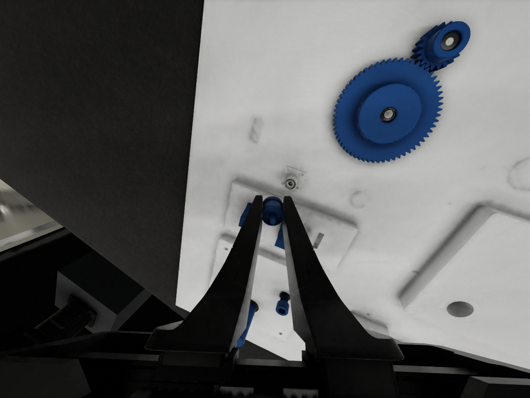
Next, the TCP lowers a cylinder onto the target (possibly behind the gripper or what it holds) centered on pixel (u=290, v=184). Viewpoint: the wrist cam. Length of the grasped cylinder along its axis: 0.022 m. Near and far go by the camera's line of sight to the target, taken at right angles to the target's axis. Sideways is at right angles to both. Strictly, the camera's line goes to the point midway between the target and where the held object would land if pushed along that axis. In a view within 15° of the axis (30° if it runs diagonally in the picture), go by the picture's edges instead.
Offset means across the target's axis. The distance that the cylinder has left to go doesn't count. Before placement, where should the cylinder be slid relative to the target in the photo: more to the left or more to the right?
It should be slid more to the right.

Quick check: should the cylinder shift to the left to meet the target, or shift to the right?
It should shift to the right.

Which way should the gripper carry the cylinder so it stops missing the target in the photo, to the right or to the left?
It should carry it to the right.

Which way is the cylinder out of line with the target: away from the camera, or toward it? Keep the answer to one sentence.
It is out of line away from the camera.

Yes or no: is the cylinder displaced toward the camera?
No

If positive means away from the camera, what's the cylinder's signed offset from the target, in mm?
+7.6 mm

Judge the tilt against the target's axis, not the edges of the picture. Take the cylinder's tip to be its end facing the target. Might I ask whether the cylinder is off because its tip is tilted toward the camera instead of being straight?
No

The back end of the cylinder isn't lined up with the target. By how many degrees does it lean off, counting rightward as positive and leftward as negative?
+11.7°

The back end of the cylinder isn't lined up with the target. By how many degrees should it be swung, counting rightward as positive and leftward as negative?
-11.7°

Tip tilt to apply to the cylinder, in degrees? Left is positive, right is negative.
-11.7°
